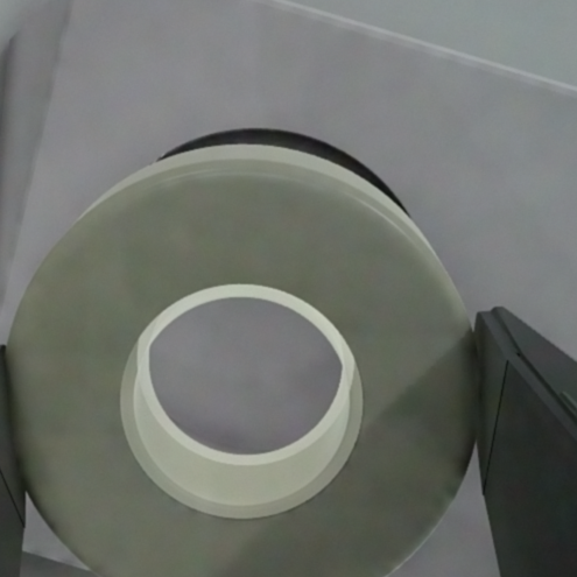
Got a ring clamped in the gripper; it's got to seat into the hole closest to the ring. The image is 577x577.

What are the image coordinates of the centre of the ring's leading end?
(245, 361)
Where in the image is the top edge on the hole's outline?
(257, 128)
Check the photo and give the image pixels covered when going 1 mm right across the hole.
6.9
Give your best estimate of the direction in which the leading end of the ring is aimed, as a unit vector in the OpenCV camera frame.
[0.00, -0.26, 0.97]
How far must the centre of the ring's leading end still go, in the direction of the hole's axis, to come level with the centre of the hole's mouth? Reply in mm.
Can't tell exactly when looking along the axis: probably 50 to 72 mm. A side view would help.
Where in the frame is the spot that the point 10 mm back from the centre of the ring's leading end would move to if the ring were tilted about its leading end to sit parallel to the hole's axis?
(234, 385)
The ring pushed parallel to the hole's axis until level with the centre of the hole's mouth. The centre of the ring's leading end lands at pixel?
(289, 271)
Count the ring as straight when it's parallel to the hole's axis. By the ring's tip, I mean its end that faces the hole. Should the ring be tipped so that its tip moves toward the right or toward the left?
Its tip should move toward the right.
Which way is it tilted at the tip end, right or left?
left
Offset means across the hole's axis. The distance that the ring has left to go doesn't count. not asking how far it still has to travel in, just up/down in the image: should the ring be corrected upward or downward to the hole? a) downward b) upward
a
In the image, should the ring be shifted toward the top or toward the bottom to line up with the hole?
Toward the bottom
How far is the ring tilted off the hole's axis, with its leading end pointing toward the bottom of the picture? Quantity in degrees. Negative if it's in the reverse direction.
1
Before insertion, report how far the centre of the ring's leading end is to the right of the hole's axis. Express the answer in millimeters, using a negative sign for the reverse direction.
4.6
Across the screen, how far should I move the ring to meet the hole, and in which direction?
4.6 mm to the left
